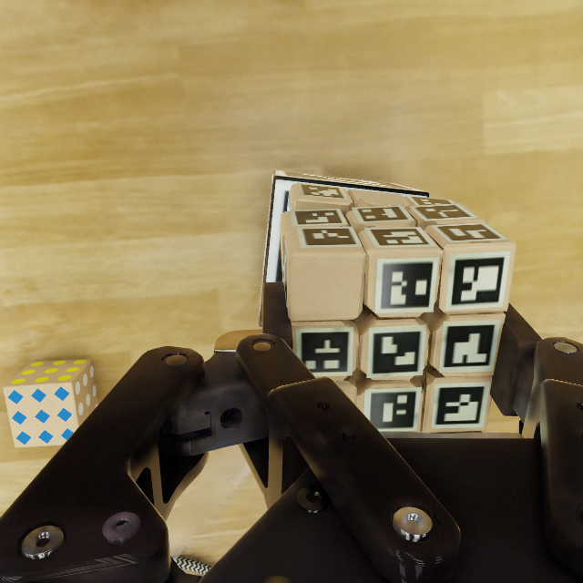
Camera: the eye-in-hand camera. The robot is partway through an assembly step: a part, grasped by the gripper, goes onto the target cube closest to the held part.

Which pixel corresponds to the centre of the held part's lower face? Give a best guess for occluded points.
[361, 268]

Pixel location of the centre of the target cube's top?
[342, 261]

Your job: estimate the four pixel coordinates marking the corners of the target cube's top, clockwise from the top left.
[272, 174], [431, 192], [405, 341], [257, 327]

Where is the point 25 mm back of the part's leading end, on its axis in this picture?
[373, 299]

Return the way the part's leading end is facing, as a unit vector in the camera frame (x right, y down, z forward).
[-0.02, -0.42, 0.91]

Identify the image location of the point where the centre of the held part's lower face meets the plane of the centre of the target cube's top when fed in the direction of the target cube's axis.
[358, 263]

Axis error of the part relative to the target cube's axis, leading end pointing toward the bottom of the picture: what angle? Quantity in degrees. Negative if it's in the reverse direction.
-11

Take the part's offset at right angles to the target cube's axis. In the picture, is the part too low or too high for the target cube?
It's too low in the picture.

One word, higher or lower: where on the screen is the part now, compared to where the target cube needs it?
lower

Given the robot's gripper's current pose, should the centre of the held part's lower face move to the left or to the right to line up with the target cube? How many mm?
5.9 mm left
